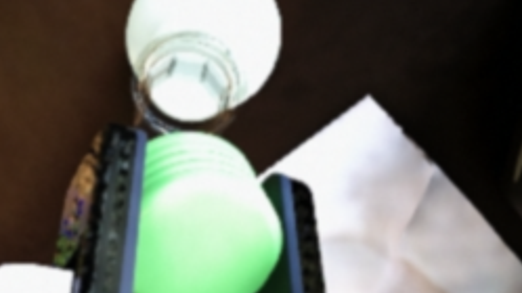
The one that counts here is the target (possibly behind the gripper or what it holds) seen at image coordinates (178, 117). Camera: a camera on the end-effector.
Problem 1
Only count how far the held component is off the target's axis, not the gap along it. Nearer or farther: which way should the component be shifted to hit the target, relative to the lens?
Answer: Nearer
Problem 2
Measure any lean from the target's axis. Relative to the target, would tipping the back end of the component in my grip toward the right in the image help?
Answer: No
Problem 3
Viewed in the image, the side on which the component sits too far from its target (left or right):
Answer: Right
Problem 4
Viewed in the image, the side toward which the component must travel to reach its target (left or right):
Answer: Left
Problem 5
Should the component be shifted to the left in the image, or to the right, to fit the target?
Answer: It should be shifted to the left.
